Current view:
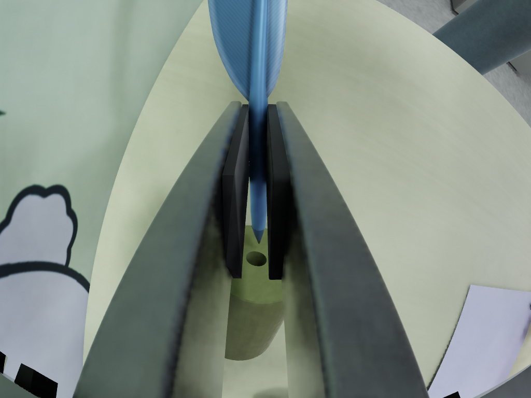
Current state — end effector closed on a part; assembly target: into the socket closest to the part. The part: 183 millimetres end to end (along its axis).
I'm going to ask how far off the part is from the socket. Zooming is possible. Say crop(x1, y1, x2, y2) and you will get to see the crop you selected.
crop(210, 180, 320, 290)
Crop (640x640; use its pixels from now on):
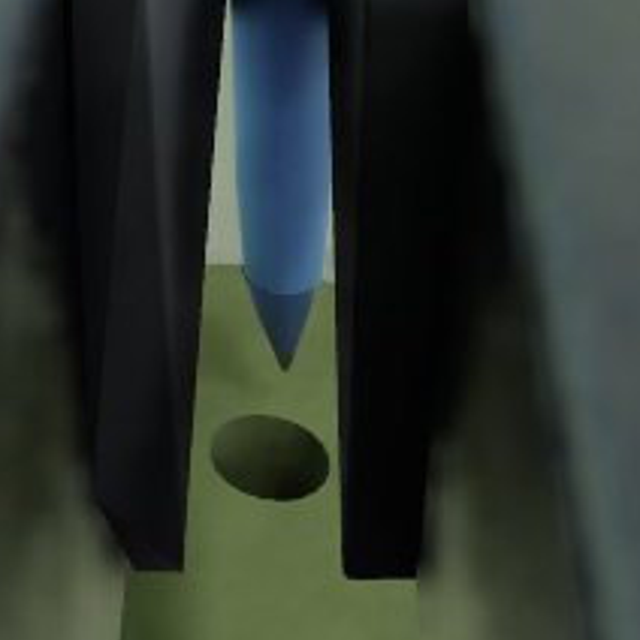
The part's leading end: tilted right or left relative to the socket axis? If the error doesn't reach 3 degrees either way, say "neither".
Right
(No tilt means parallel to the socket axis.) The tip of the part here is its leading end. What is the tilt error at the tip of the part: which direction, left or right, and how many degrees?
Right, 13°
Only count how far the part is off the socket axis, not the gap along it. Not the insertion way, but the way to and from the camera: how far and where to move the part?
4.9 mm closer to the camera
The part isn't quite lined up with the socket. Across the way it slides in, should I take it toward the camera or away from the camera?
toward
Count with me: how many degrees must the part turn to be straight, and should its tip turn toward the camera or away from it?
2 degrees, away from the camera.
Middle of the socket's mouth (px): (270, 456)
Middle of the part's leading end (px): (285, 369)
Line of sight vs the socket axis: 45 degrees
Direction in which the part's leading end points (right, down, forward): [0.01, 0.88, 0.47]
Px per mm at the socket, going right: 13.4
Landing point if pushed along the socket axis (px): (273, 411)
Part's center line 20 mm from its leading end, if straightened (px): (344, 155)
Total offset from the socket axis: 4.9 mm
